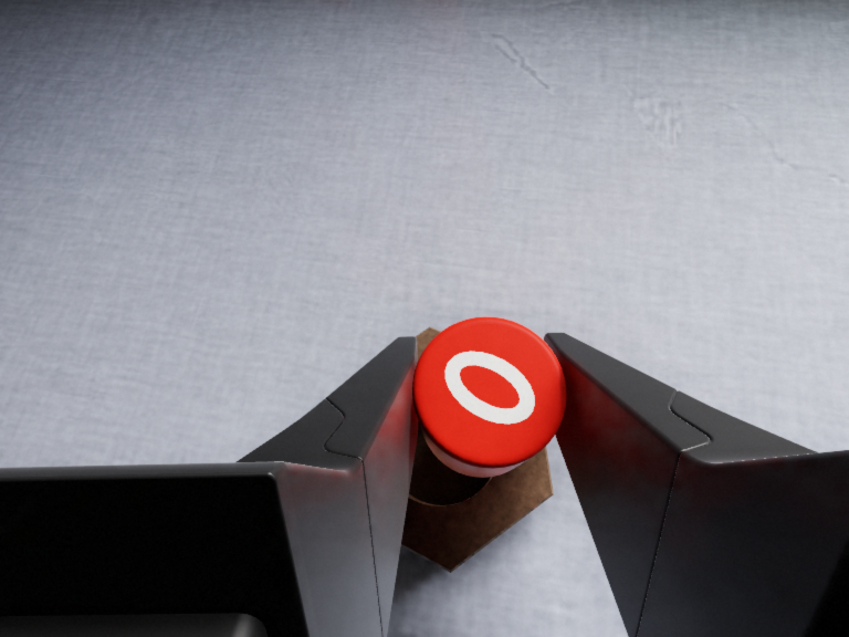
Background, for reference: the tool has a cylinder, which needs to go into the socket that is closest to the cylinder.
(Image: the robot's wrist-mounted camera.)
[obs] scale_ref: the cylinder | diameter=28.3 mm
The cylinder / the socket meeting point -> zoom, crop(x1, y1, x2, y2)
crop(300, 240, 620, 560)
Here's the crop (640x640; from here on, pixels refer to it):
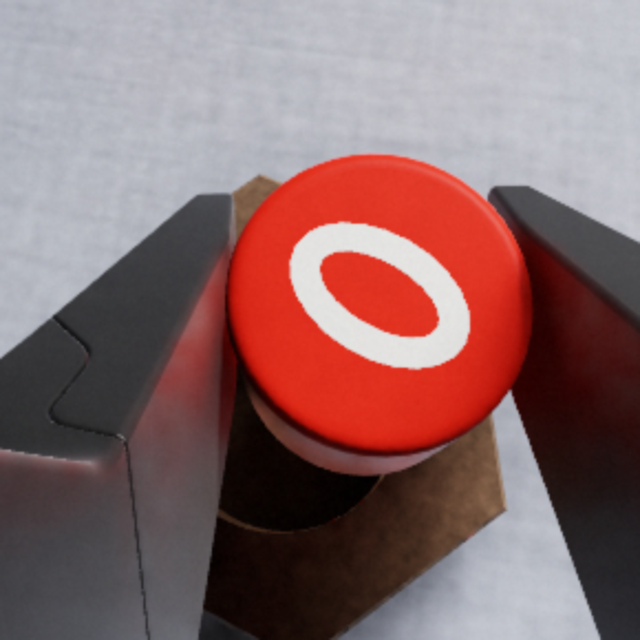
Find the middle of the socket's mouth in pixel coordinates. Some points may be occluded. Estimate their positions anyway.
(278,398)
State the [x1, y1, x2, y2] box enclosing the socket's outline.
[154, 275, 405, 533]
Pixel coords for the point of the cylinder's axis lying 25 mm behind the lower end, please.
(375,304)
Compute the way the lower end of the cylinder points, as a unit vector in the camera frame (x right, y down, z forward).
[0.04, 0.36, 0.93]
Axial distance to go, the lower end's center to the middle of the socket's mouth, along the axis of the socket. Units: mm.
Unclear when looking along the axis: probably 0 to 5 mm. A look from the side would settle it.
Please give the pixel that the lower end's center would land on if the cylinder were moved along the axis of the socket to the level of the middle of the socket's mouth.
(359,351)
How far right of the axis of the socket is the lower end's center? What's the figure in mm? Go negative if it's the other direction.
9.7
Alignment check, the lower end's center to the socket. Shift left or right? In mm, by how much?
left, 9.7 mm
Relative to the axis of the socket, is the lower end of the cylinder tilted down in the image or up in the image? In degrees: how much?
down, 1°
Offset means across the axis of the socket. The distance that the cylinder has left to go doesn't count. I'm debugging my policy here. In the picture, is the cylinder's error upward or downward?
Upward
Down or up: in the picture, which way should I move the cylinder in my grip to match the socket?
down
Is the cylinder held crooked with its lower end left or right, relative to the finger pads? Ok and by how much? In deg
right, 1°
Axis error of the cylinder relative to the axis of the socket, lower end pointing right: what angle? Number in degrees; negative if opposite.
-2
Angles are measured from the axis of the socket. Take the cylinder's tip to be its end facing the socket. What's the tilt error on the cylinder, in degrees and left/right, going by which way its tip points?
2° left
